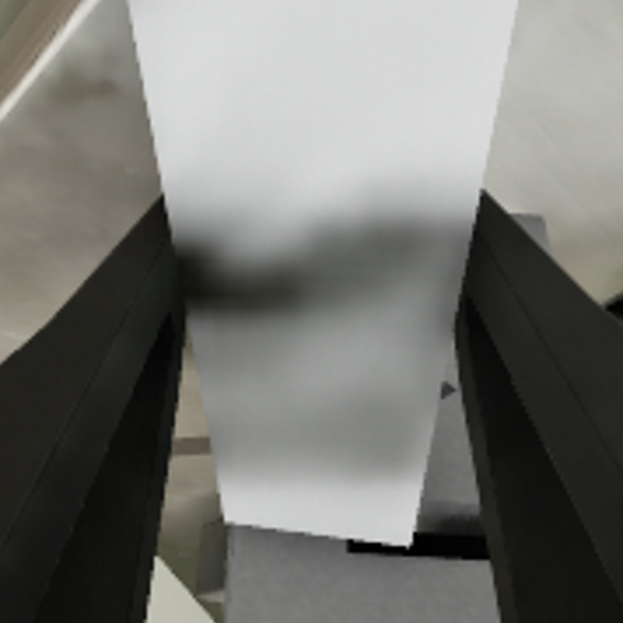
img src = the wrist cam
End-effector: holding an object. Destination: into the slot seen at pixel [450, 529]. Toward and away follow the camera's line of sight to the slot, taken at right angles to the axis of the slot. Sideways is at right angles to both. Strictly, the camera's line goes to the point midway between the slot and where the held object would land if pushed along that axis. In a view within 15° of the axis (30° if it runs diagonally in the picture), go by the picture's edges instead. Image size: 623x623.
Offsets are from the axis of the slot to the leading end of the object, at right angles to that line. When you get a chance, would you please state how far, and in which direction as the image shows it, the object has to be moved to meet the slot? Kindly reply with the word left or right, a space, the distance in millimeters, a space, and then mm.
right 20.7 mm

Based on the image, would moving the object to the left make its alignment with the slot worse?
Yes

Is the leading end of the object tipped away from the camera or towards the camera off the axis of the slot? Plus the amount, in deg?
towards, 1°

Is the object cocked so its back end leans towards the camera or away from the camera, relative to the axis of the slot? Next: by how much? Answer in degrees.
away, 1°

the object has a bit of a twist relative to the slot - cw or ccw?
cw

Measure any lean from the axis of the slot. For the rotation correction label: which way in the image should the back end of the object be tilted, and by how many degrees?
Right, 8°

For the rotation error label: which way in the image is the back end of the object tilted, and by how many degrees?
Left, 8°

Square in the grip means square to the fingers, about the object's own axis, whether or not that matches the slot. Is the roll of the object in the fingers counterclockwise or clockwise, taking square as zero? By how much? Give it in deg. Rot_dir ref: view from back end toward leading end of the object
clockwise, 6°

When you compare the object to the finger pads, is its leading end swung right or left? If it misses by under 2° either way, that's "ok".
ok
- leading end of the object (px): (317, 521)
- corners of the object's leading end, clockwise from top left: (228, 498), (410, 522), (410, 546), (224, 521)
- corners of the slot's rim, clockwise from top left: (346, 495), (547, 507), (557, 565), (347, 552)
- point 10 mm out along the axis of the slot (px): (461, 516)
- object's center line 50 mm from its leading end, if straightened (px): (349, 438)
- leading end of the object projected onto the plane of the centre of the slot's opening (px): (316, 524)
